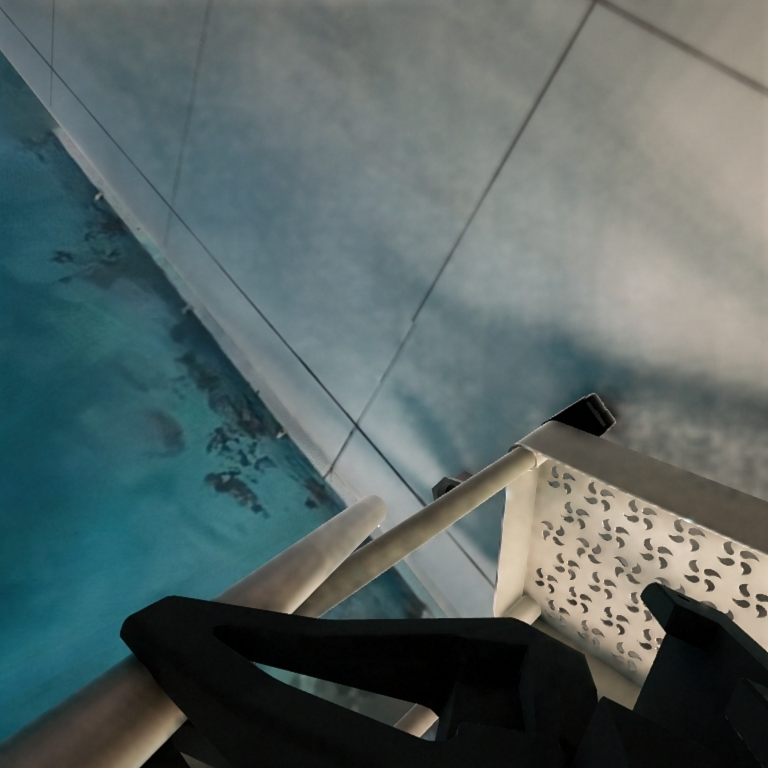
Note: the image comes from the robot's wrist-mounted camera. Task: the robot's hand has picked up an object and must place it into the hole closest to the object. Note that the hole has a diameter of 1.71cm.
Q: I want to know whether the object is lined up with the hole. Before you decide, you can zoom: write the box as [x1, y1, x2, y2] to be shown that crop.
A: [290, 420, 470, 600]
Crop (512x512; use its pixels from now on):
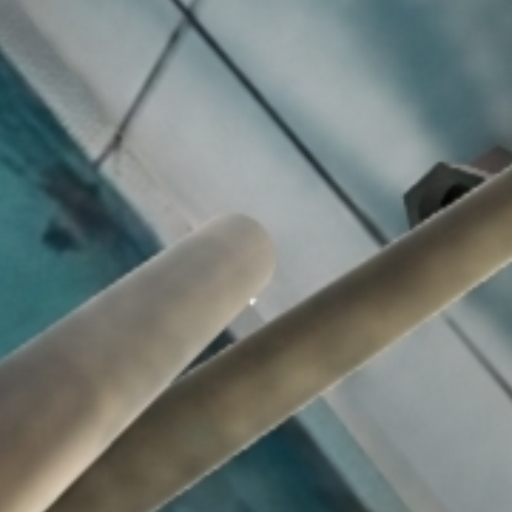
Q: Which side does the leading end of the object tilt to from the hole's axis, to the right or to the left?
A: Left
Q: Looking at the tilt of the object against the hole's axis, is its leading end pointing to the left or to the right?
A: Left
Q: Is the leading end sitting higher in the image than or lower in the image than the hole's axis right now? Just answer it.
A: Lower
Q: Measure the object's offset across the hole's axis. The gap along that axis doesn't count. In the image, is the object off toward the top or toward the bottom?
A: Bottom
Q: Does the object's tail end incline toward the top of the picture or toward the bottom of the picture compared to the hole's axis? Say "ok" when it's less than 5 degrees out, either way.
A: Down
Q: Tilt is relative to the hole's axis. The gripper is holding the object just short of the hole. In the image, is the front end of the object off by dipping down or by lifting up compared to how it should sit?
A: up
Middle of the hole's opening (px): (448, 211)
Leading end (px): (233, 256)
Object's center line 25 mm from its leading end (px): (200, 283)
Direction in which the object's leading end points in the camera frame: [0.20, 0.05, 0.98]
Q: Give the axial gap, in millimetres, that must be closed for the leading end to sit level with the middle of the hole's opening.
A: Hard to tell from nearly end-on: about 138 to 183 mm. A side view would settle it.
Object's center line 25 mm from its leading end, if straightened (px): (185, 261)
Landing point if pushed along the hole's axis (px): (416, 234)
